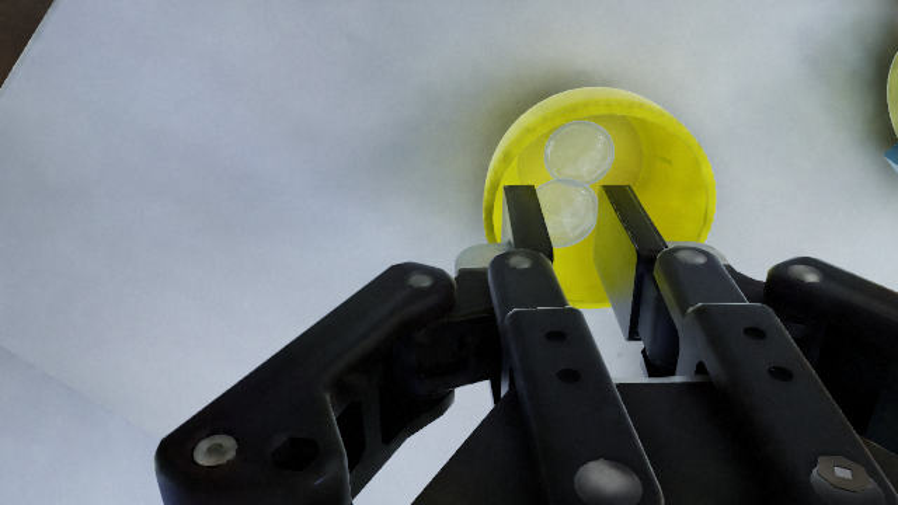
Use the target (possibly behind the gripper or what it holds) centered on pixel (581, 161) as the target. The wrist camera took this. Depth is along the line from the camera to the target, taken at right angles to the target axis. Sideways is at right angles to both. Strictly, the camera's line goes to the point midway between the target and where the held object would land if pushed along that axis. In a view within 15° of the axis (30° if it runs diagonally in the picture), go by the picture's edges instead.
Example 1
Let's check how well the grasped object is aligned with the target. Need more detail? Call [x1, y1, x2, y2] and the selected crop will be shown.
[470, 100, 640, 270]
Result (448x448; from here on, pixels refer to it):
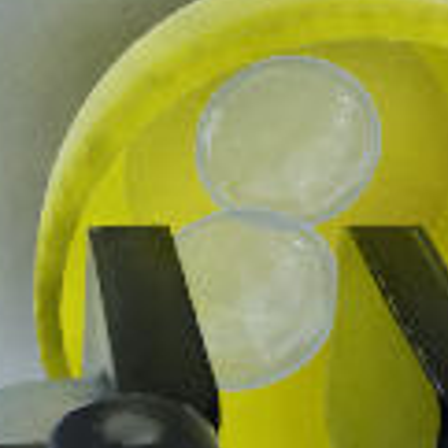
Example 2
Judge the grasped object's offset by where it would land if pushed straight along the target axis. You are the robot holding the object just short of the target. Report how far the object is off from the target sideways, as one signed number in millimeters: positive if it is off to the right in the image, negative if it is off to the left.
-9 mm
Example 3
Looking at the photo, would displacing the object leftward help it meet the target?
No
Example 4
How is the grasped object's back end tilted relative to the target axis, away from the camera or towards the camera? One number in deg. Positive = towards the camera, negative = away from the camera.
-10
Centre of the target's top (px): [294, 163]
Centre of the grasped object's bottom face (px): [235, 284]
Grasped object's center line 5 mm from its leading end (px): [243, 317]
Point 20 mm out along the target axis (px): [325, 245]
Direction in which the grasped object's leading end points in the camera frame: [-0.02, -0.65, 0.76]
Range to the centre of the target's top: 19.9 cm
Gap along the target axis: 24 mm
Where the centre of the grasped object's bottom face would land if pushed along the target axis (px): [208, 181]
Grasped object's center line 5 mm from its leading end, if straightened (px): [241, 309]
